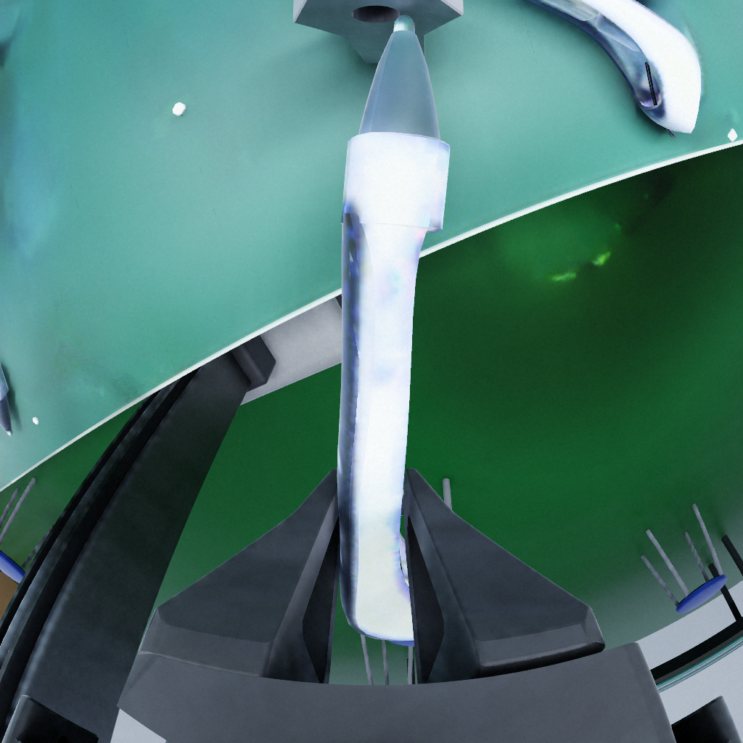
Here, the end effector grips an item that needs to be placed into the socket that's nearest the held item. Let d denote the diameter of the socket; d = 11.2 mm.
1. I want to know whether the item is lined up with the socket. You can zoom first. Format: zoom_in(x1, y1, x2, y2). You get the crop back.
zoom_in(320, 0, 500, 180)
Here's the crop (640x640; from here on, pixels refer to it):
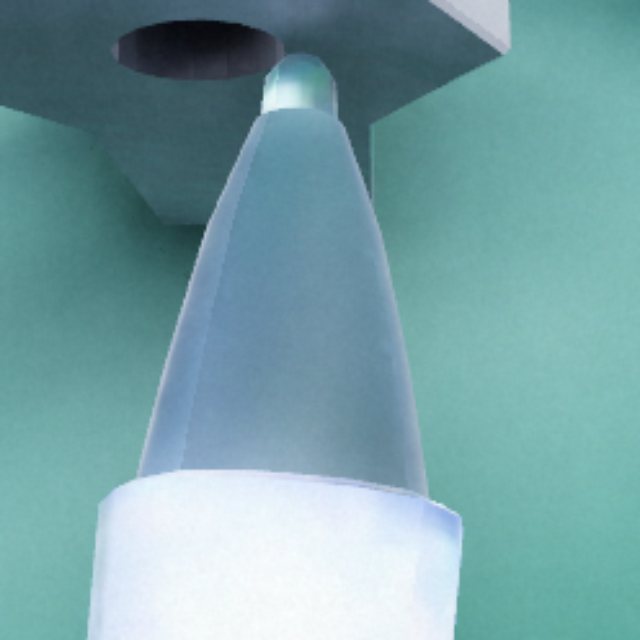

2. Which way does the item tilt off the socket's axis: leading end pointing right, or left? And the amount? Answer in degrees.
right, 1°

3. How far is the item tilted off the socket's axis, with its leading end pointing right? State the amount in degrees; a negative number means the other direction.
1

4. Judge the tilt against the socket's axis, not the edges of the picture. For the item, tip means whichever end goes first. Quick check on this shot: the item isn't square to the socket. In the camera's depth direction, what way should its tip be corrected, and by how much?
Toward the camera, 10°

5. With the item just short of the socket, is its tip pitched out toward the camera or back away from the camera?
Back away from the camera
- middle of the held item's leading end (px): (300, 62)
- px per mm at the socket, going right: 15.4
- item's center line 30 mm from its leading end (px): (297, 469)

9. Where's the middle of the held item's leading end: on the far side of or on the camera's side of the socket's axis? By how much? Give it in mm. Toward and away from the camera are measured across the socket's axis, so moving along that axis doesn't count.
camera's side, 4 mm

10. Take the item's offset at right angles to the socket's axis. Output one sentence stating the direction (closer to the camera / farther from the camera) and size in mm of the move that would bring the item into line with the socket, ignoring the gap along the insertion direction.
Move it 4 mm farther from the camera.
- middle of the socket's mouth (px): (198, 51)

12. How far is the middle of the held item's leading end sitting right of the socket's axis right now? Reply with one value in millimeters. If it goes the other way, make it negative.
6

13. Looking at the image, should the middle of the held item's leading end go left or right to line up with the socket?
left
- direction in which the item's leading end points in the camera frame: [0.02, -0.94, -0.34]
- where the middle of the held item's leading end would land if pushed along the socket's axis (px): (300, 29)
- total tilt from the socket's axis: 10°
